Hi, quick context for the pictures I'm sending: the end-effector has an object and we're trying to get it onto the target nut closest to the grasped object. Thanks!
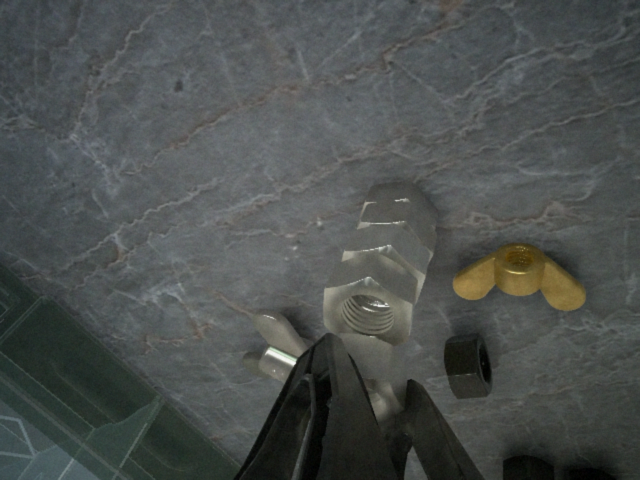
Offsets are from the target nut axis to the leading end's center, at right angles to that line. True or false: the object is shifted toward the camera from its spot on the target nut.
False
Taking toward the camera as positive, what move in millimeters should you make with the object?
11.4 mm
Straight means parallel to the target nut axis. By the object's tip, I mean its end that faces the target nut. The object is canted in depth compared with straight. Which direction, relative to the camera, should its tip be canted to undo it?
Away from the camera
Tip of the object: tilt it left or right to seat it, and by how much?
Right by 5°
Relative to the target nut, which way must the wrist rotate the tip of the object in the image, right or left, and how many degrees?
Right, 5 degrees
